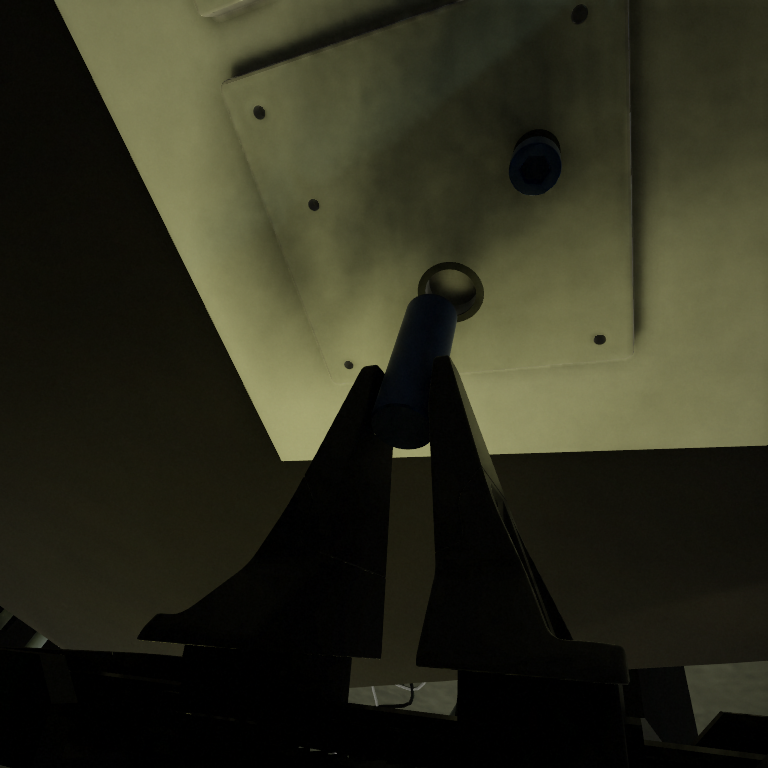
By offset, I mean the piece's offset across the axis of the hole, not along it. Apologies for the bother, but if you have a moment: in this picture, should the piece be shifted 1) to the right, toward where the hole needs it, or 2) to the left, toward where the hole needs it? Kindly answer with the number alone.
1
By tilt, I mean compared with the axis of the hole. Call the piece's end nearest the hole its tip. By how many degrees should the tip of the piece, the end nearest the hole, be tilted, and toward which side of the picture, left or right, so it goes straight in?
3° to the right
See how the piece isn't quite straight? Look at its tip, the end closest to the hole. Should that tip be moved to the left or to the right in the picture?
Right
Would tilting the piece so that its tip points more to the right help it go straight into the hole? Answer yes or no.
yes
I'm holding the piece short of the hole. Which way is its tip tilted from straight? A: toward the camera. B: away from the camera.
A
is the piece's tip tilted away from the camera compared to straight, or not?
no
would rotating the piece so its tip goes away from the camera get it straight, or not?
yes
